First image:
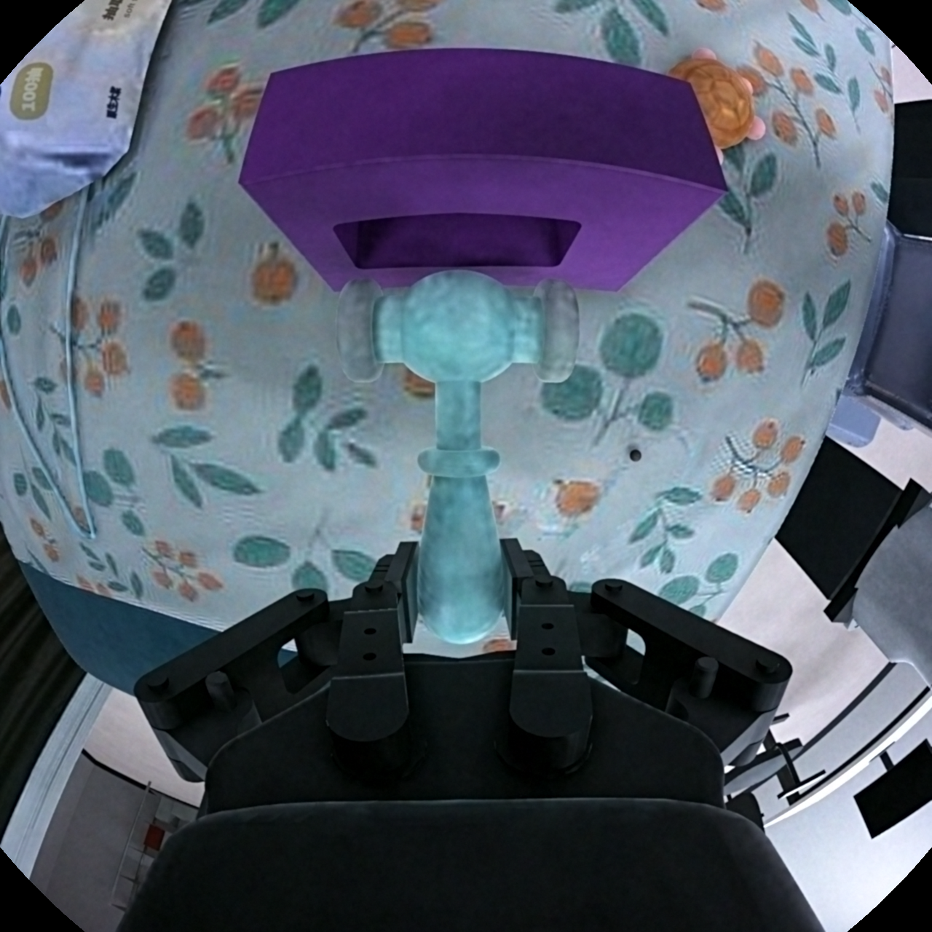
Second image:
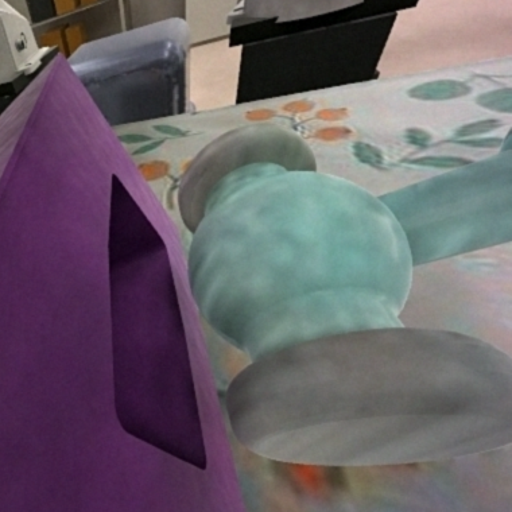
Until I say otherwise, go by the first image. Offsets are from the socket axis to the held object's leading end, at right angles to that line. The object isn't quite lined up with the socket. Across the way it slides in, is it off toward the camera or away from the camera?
away
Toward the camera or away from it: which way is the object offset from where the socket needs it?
Away
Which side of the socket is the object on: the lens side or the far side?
the far side
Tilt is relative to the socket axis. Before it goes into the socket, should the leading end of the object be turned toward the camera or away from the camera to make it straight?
away
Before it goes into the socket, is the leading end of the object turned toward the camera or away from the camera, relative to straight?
toward
